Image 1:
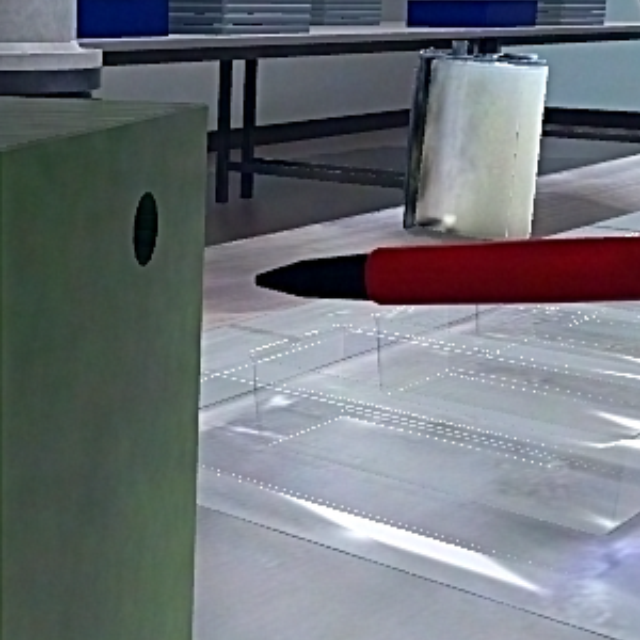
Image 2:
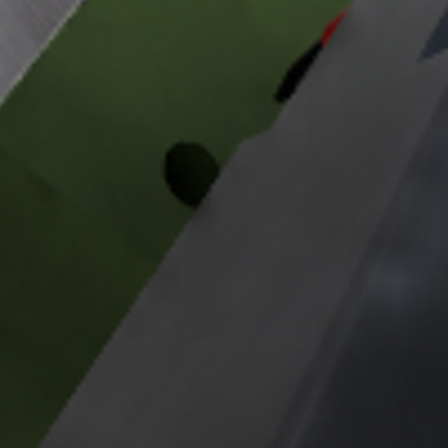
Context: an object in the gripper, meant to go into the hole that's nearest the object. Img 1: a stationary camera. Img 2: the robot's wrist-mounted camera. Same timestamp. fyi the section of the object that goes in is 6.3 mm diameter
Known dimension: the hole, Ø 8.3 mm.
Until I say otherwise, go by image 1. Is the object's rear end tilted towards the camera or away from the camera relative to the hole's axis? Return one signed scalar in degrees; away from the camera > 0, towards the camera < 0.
-3
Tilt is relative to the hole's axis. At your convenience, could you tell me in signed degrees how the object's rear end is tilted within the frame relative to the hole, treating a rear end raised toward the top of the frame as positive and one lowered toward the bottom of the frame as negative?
+6°
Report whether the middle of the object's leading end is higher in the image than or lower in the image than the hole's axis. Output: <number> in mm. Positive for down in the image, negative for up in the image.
5
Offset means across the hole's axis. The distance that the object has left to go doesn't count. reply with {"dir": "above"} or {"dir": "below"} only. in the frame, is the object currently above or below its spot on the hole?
{"dir": "below"}
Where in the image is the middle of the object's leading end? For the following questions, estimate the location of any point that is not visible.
(256, 280)
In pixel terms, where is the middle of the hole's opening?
(145, 229)
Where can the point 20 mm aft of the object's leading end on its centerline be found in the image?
(451, 274)
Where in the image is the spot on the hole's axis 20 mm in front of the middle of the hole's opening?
(327, 242)
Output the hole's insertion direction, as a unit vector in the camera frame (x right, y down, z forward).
[-0.91, -0.09, 0.40]
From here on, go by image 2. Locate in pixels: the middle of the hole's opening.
(193, 174)
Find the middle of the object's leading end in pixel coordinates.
(278, 97)
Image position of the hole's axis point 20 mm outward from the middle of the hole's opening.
(291, 80)
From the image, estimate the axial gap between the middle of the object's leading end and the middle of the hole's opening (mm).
13
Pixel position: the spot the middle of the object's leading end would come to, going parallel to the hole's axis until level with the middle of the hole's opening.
(217, 155)
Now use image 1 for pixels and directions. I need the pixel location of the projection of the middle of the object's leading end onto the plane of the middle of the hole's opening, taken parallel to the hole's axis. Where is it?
(139, 270)
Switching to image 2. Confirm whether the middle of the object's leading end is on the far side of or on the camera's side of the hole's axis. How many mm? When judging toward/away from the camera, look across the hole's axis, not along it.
5 mm to the far side
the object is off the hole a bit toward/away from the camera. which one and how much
away, 5 mm
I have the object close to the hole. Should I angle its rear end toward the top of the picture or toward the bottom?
Top
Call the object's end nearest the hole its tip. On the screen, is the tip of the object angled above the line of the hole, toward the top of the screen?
Yes
